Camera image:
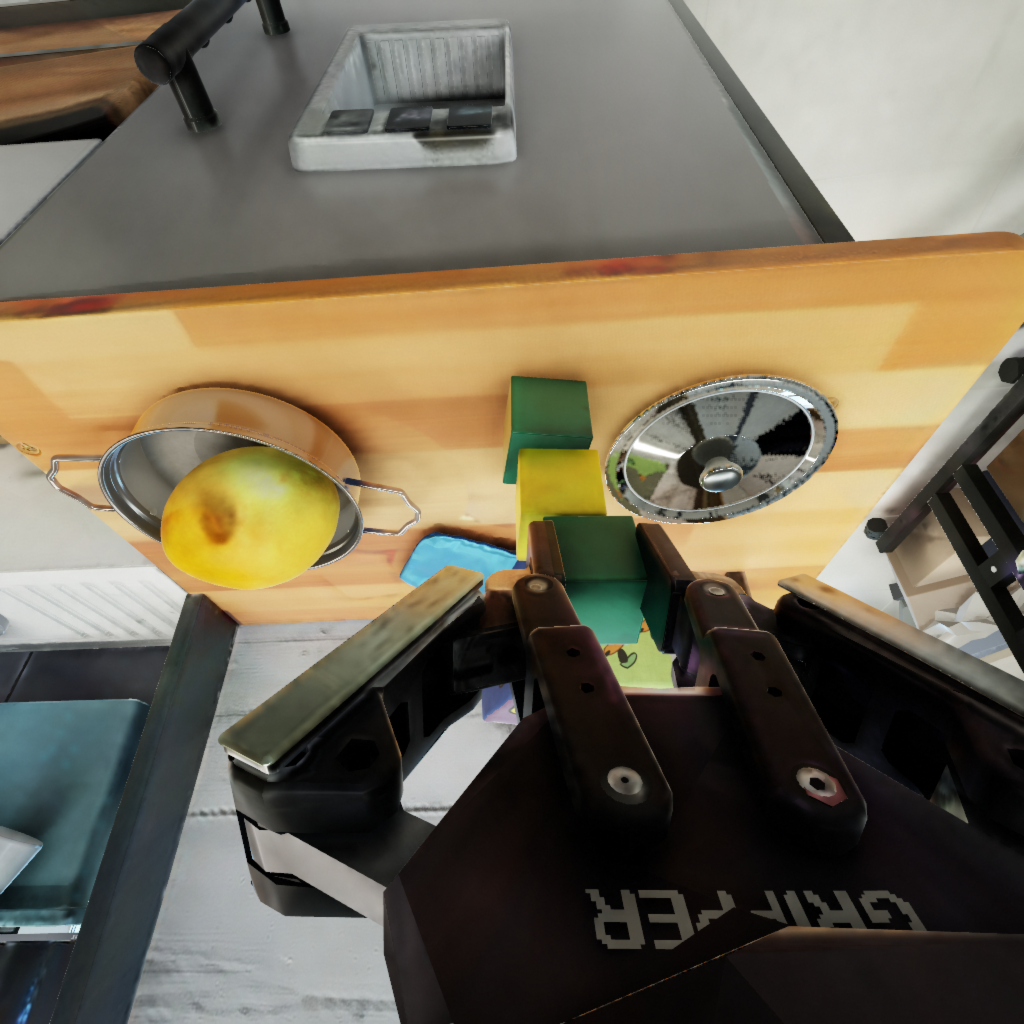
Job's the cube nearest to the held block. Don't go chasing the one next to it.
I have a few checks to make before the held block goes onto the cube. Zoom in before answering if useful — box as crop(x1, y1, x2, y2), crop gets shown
crop(450, 410, 710, 670)
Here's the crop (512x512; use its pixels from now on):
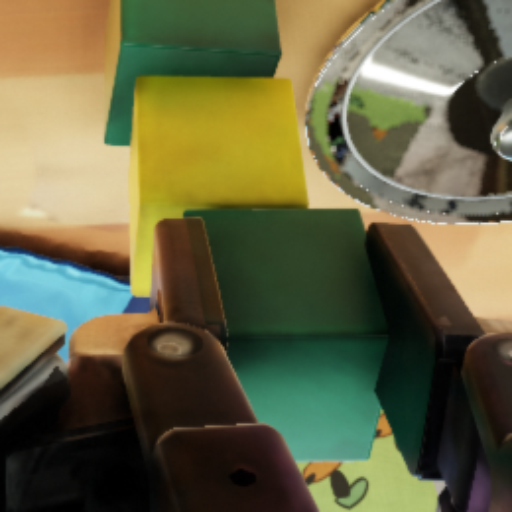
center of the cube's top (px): [215, 255]
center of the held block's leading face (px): [263, 272]
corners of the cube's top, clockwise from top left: [141, 202], [312, 206], [280, 301], [129, 298]
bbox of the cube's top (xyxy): [129, 202, 312, 301]
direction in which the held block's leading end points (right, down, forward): [-0.03, -0.62, 0.78]
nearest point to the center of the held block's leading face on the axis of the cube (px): [217, 285]
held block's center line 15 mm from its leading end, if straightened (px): [271, 351]
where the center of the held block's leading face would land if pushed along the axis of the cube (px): [260, 241]

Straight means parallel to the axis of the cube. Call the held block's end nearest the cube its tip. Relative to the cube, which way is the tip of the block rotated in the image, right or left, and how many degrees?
Left, 3 degrees

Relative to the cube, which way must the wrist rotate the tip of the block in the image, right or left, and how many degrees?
Right, 3 degrees

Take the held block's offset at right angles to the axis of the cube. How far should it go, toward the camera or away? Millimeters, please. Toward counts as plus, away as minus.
-3 mm

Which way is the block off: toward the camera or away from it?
Toward the camera, 3 mm.

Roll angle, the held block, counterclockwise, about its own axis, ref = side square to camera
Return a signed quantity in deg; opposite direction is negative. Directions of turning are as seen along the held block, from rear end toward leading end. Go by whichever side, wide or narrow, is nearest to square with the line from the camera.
-13

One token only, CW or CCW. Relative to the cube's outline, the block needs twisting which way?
CW

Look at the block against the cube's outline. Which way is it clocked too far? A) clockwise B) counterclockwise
B

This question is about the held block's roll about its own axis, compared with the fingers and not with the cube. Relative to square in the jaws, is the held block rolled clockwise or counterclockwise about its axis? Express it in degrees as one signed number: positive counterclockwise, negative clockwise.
2

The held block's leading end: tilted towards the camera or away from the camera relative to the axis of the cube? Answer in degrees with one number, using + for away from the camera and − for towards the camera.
16

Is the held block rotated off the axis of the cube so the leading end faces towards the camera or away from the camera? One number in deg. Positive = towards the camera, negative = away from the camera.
-16

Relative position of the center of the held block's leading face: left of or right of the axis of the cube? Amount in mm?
8 mm right
